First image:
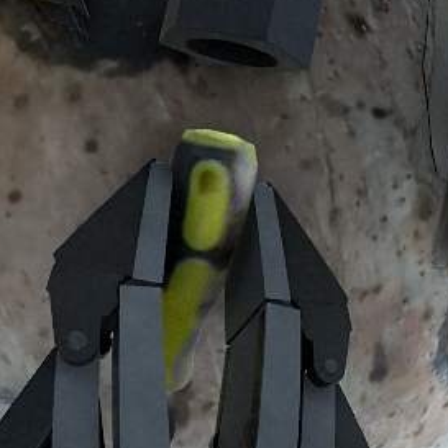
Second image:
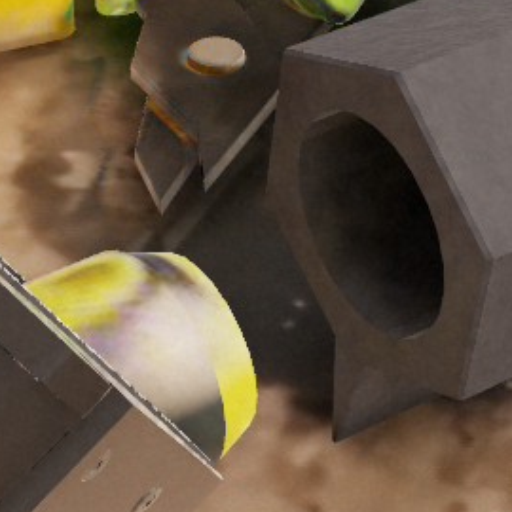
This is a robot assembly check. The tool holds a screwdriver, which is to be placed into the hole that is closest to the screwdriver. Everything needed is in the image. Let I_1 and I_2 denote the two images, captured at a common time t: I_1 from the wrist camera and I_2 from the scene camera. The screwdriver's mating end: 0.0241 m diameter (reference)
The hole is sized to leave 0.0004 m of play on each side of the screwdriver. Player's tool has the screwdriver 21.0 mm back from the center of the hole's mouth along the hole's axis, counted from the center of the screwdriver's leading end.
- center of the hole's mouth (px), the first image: (231, 53)
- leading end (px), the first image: (221, 132)
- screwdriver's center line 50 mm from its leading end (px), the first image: (183, 296)
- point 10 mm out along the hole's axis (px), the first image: (223, 90)
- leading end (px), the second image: (213, 336)
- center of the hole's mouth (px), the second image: (369, 226)
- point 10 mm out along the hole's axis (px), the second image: (290, 259)
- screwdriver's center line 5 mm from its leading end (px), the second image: (171, 355)
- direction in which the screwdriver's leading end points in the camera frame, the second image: [0.77, -0.41, 0.49]
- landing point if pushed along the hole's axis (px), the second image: (382, 265)
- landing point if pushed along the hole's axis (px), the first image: (237, 58)

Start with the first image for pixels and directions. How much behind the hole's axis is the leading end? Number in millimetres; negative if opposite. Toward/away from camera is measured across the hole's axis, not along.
4

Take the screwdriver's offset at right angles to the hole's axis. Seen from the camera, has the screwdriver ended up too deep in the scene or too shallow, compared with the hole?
Too deep

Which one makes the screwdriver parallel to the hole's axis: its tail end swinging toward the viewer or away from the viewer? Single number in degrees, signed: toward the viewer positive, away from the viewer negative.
1

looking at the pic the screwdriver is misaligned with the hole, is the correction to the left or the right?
to the left

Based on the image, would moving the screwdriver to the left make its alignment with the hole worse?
No
